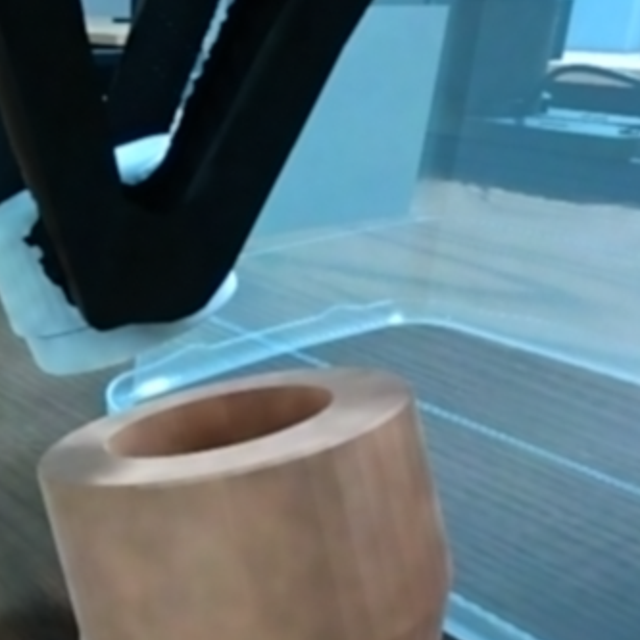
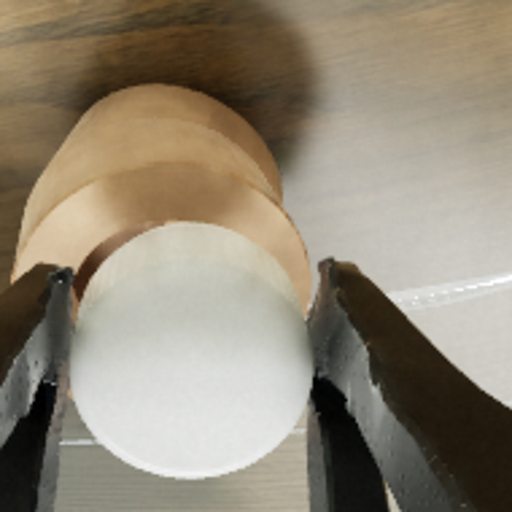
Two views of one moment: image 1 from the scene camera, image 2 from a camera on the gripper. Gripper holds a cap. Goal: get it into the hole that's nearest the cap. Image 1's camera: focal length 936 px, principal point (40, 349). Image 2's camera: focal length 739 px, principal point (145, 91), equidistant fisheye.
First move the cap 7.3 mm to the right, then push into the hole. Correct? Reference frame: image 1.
Not yet. Swing the cap's back end 9° to the right and 10° away from the viewer, pivoting on its leading end. Then make that move, and guide it straight in.

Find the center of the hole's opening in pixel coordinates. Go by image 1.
(216, 419)

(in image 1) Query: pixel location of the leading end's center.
(136, 322)

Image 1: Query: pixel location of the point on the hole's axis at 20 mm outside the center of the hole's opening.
(181, 277)

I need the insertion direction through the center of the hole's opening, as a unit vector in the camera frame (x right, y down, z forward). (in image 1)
[0.26, 0.96, 0.11]

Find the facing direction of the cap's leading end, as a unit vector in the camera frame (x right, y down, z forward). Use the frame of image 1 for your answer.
[0.41, 0.87, 0.26]

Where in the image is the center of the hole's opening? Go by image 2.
(163, 305)

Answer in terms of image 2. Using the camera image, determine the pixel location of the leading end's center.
(189, 318)

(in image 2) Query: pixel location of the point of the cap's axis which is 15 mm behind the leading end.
(191, 359)

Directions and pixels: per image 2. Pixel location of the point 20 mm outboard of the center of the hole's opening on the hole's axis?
(176, 376)

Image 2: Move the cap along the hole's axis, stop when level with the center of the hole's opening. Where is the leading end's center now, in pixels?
(177, 268)

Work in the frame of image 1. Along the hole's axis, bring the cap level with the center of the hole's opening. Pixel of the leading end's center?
(163, 431)
